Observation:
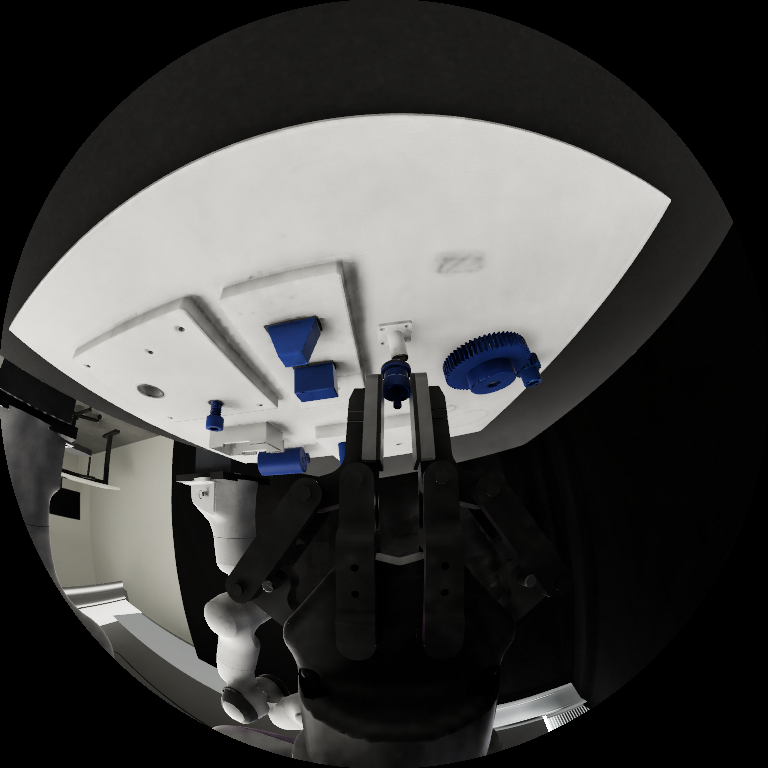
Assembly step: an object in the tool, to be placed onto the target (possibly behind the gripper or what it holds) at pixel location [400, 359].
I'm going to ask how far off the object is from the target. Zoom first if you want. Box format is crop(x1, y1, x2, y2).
crop(340, 320, 440, 420)
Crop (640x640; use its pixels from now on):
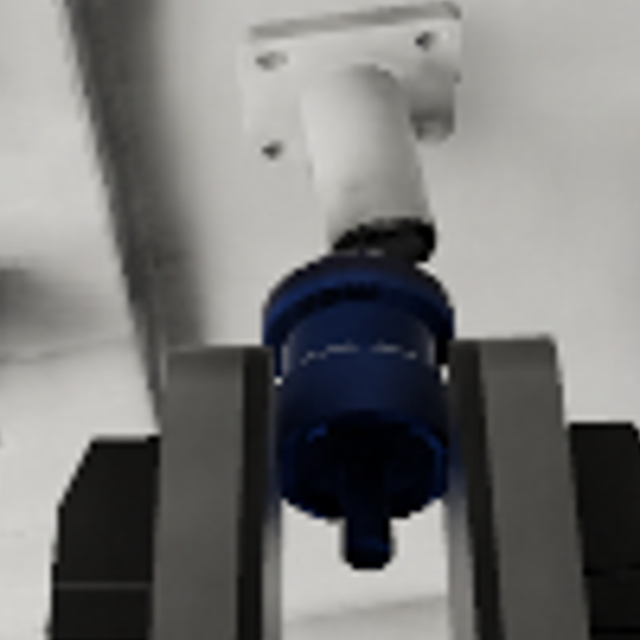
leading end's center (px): (356, 314)
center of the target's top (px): (385, 254)
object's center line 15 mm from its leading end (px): (364, 475)
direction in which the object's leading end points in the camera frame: [-0.01, -0.78, 0.62]
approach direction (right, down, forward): [-0.15, -0.89, 0.43]
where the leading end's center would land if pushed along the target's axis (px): (347, 263)
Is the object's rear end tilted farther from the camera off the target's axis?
no
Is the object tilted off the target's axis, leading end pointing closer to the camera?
no
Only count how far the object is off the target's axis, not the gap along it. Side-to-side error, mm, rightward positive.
-3.0 mm
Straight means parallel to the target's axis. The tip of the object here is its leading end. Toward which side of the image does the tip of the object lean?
Right
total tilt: 15°
